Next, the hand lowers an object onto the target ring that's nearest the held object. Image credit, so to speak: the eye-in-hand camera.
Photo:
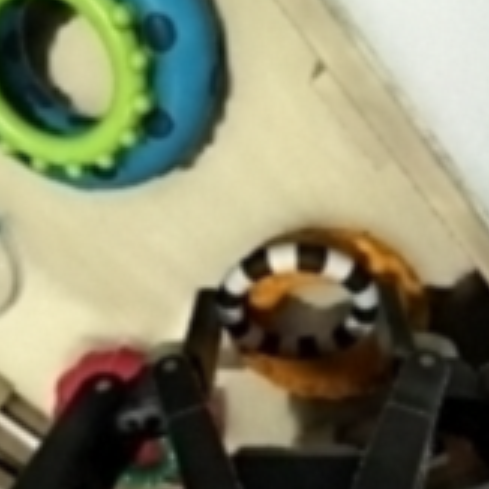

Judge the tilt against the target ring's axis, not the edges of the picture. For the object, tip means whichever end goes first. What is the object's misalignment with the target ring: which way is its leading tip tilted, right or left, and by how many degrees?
Left, 7 degrees

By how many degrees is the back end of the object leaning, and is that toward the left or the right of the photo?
7°, toward the right.

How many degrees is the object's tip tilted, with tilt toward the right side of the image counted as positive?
-7°

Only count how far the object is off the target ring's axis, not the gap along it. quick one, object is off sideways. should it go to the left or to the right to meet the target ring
to the right

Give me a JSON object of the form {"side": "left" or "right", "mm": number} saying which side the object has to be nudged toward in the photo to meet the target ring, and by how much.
{"side": "right", "mm": 12}

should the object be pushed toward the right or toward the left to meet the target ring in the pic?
toward the right

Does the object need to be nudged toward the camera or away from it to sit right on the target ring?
Away from it

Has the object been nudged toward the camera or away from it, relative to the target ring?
Toward it

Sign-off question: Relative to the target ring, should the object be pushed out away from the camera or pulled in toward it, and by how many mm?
Out away from the camera, 25 mm

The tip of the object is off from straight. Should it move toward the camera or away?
away

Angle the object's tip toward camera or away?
away

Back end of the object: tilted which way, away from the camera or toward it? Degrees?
Away from the camera, 11°
